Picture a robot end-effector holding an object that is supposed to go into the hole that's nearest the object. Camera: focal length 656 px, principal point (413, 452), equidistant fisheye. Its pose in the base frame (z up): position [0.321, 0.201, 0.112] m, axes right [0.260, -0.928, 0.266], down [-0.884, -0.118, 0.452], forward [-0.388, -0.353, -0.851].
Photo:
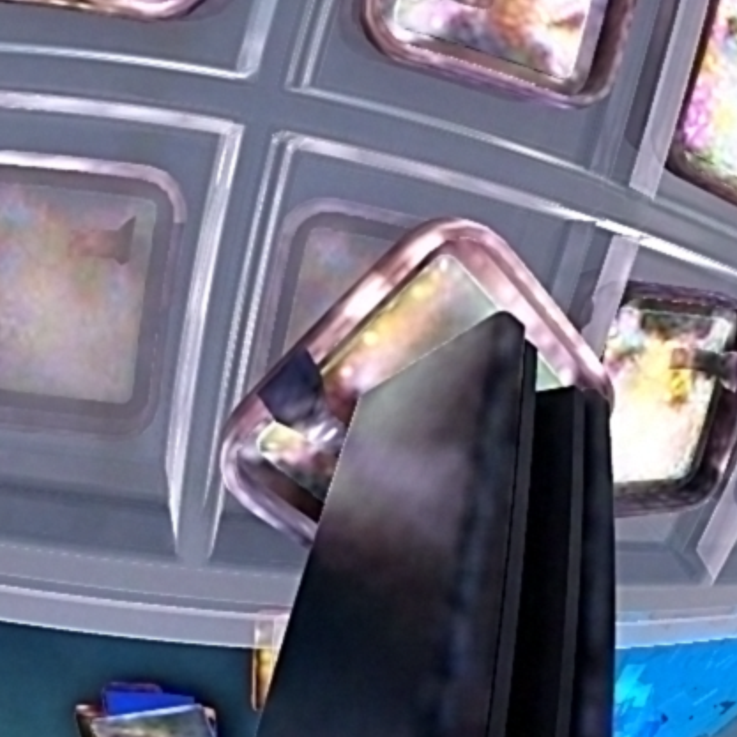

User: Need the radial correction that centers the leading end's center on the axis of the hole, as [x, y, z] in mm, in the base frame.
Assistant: [0.2, -0.1, 0.0]
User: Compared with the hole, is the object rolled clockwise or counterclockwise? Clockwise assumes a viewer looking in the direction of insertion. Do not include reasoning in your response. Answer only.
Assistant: Clockwise
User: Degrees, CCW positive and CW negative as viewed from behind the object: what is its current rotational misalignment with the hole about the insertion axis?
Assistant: -32°
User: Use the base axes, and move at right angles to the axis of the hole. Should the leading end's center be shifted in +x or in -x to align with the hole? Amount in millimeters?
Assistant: +x, 0.2 mm
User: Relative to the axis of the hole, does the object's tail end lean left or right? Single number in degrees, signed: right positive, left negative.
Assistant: 1
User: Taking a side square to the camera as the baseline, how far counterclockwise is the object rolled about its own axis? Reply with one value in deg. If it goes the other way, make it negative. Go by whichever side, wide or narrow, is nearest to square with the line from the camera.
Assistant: 10
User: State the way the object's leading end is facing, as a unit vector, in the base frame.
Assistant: [0.00, 0.02, -1.00]
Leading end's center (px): (414, 408)
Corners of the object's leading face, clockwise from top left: (443, 192), (600, 382), (392, 580), (199, 442)
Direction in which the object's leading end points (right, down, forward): [-0.28, -0.46, 0.84]
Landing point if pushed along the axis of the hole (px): (405, 395)
